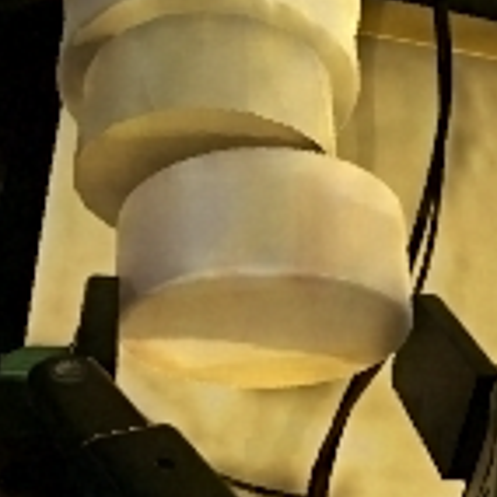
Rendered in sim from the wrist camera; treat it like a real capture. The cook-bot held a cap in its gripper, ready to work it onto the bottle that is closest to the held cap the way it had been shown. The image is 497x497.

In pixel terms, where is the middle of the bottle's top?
x=206, y=188
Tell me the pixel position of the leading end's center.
x=260, y=227
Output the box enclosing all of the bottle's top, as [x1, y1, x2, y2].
[73, 108, 338, 249]
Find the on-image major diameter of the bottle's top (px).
266 px
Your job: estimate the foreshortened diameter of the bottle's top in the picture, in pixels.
141 px
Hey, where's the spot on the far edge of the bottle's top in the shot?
x=208, y=250
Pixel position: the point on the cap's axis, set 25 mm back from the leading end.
x=262, y=334
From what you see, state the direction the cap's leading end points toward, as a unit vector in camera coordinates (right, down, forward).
[0.03, -0.87, 0.49]
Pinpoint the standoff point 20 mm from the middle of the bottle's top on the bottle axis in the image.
x=203, y=275
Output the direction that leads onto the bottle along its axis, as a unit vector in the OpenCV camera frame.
[0.05, -0.88, 0.47]
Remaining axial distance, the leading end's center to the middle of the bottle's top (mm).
3.3 mm
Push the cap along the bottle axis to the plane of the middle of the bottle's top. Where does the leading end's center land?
x=260, y=213
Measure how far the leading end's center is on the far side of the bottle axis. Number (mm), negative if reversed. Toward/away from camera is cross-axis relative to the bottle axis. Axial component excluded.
10.1
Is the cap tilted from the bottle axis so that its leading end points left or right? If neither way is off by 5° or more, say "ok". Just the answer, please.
ok
